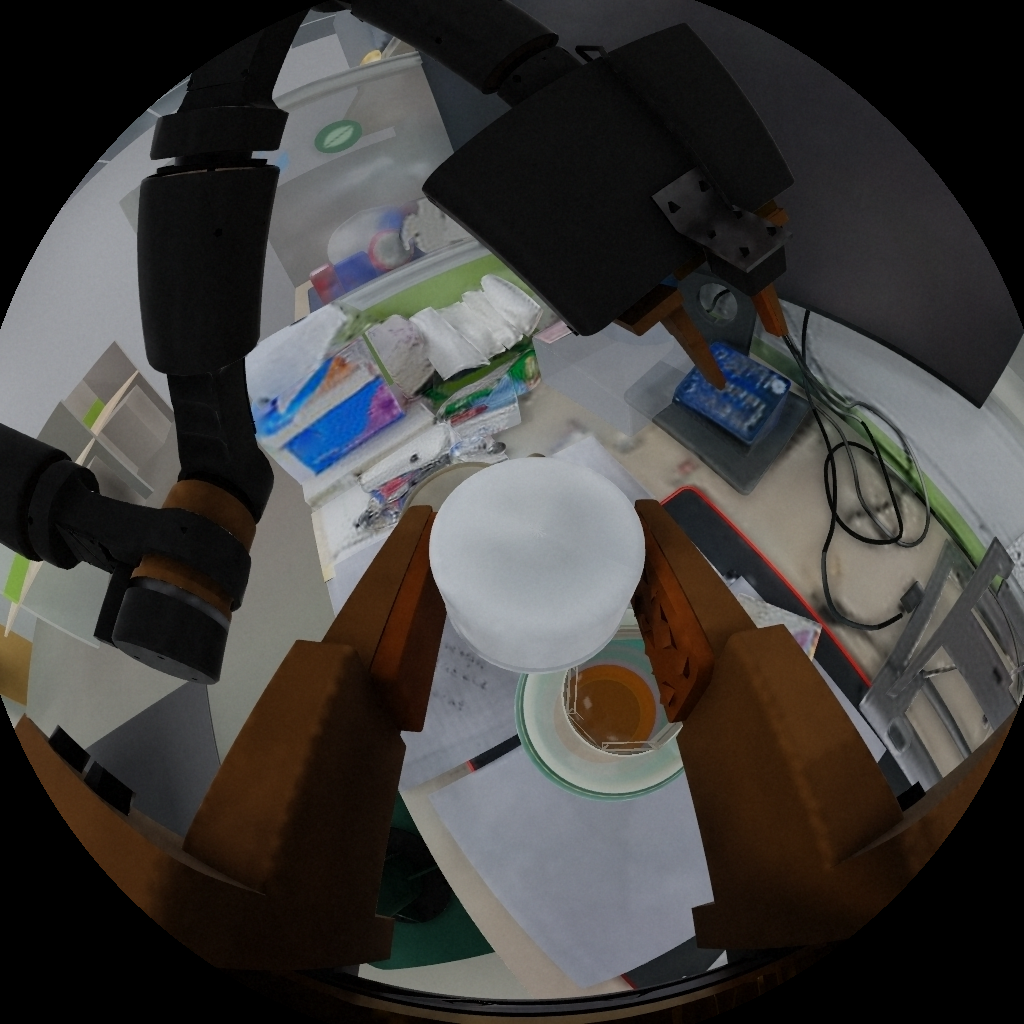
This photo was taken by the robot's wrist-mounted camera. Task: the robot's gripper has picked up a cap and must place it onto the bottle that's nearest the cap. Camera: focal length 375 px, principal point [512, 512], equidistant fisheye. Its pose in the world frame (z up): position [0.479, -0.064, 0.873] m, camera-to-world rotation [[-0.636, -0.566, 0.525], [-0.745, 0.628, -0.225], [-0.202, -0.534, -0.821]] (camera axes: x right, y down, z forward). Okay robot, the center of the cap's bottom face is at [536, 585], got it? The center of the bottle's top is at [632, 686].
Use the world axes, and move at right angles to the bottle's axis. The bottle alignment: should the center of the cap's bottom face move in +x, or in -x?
-x
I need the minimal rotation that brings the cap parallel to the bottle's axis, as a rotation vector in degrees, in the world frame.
[-10, 2, 0]
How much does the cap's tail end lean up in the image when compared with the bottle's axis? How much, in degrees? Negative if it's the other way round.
4
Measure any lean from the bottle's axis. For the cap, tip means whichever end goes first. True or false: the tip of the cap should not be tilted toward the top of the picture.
False
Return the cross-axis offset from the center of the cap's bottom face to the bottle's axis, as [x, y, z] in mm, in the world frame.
[-22.7, -0.5, 0.0]
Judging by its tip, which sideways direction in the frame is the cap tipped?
Left
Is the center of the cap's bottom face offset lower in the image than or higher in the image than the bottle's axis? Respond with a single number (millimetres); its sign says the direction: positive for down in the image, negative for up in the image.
-16.9
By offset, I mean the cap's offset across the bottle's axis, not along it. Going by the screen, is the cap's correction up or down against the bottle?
The correction is down on the screen.
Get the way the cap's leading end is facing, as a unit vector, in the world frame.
[0.04, 0.17, -0.99]
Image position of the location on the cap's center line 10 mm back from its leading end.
[537, 554]
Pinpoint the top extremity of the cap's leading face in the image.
[534, 512]
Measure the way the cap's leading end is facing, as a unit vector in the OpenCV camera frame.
[0.05, 0.61, 0.79]
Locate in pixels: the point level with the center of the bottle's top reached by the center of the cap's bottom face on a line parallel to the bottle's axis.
[545, 606]
